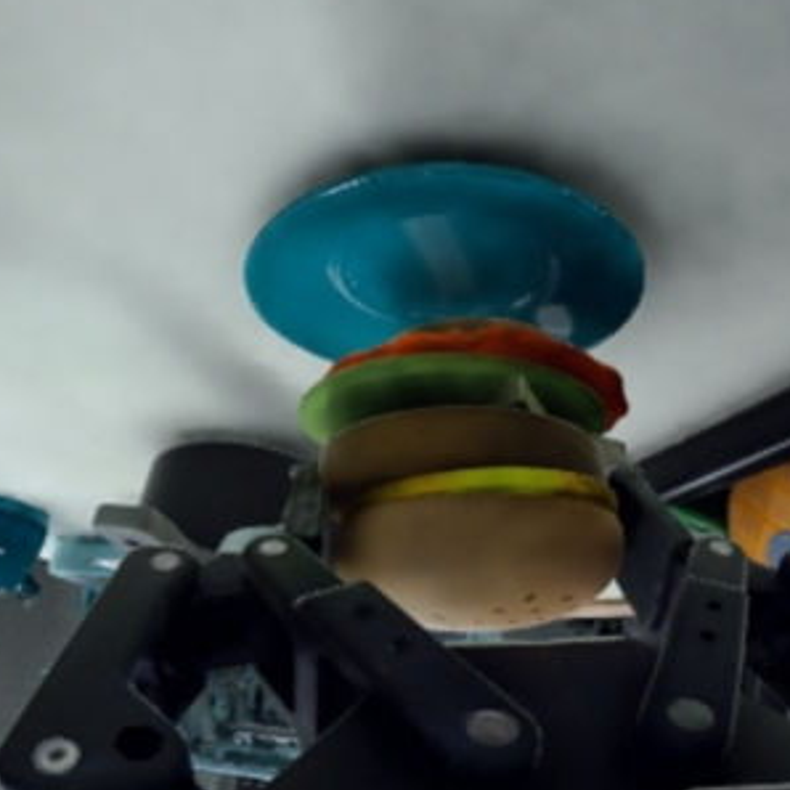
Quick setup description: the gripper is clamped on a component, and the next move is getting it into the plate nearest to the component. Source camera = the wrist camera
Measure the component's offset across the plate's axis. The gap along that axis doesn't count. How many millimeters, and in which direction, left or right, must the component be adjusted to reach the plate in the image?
6.6 mm, left
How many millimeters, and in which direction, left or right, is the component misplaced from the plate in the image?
6.6 mm, right
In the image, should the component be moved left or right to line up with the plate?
Left
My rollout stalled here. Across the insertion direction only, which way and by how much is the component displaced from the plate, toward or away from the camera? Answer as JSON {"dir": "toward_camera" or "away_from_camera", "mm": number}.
{"dir": "away_from_camera", "mm": 11.8}
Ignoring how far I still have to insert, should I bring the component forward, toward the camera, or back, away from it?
I should bring it forward.
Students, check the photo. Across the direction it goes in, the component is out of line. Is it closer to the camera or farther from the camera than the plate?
Farther
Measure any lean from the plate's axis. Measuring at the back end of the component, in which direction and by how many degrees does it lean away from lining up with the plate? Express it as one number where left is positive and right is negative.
-2°
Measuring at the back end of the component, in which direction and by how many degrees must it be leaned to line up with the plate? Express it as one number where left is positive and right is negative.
+2°
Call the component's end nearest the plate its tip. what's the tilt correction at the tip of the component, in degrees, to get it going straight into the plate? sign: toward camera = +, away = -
+2°
